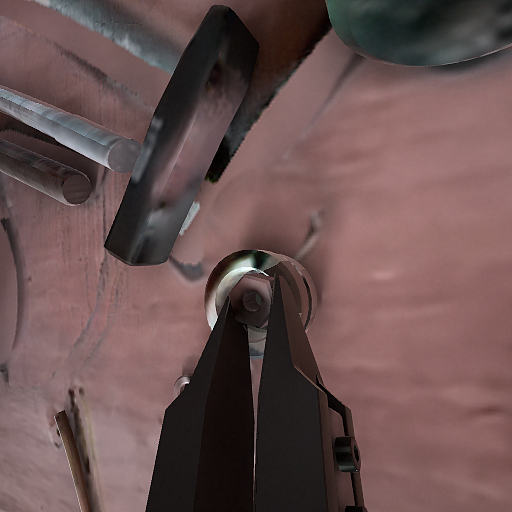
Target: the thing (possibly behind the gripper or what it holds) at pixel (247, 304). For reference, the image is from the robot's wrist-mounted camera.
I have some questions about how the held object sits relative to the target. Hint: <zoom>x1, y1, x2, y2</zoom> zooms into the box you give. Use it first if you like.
<zoom>150, 190, 360, 400</zoom>
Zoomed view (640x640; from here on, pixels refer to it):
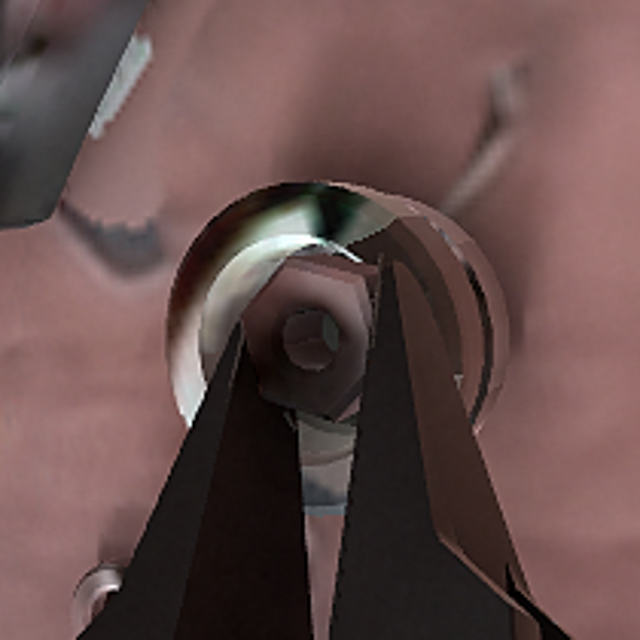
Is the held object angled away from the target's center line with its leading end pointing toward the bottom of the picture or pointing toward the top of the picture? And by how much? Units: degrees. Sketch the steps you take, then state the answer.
Leading end at [351, 327]
10 mm back along its center line: [306, 339]
If it were straight, that would be at [306, 340]
The difference has a component of 1.2 px toward the top of the picture
At about 10.93 px/mm, that's 1.2 / 10.93 = 0.1 mm
Its back end leans asin(0.1 / 10) = 1° that way, so its leading end points toward the bottom of the picture
Answer: 1° down
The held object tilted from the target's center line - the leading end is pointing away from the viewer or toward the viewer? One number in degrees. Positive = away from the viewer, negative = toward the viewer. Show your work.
If it were straight, the held object would be seen about 26° from end-on
It's seen about 25° from end-on
Its back end leans 26 - 25 = 1° toward the viewer, so its leading end points away from the viewer
Answer: 1
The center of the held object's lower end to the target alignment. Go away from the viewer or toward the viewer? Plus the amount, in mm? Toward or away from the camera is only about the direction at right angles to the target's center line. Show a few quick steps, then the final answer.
Leading end at [351, 327], target at [296, 349]
Gap along the axis ≈ 5.4 mm
Pushed straight in, it lands at [371, 321]
Its miss has a component of 80.6 px toward the viewer
Scale that way ≈ 8.1 px/mm
Offset = 80.6 / 8.1 = 10.0 mm
Answer: 10.0 mm away
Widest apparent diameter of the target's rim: 227 px
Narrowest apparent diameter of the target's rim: 196 px
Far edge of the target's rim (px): [206, 376]
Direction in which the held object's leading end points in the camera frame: [0.44, 0.02, 0.90]
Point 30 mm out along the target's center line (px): [125, 402]
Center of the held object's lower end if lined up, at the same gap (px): [272, 356]
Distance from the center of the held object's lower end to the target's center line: 10.0 mm
